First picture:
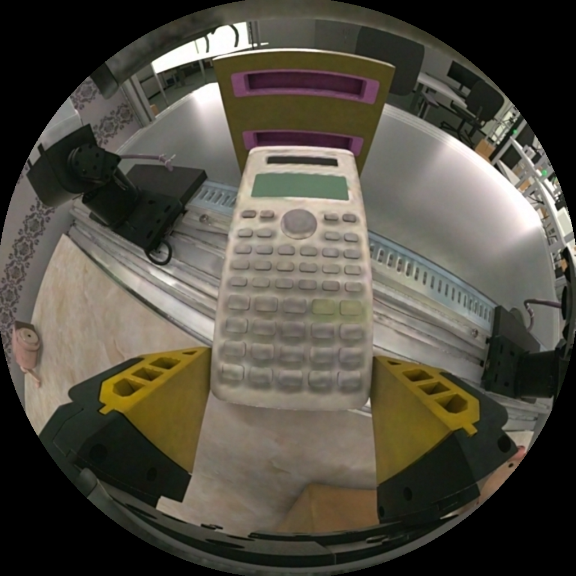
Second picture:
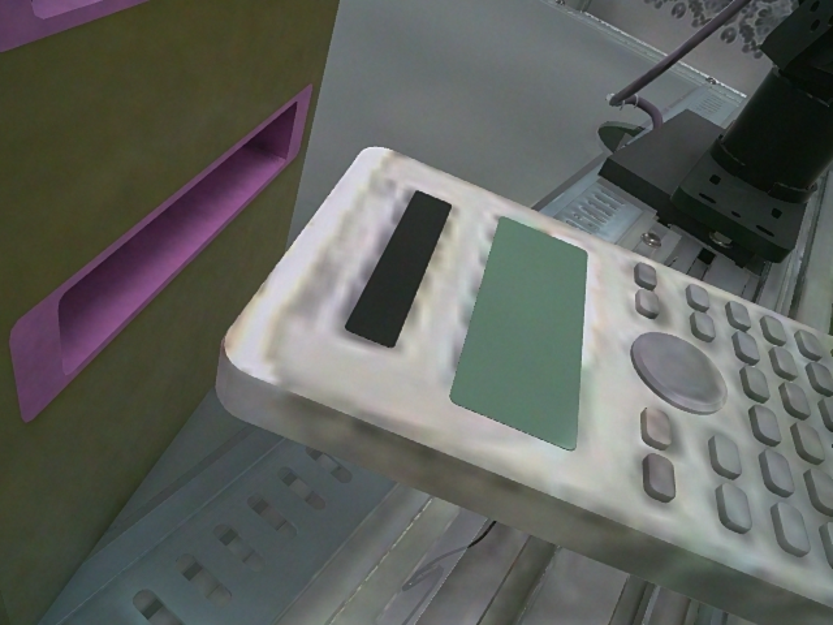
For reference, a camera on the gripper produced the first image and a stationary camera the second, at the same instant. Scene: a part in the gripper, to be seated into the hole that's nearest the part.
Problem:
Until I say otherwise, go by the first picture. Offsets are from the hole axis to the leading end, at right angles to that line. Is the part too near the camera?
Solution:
Yes
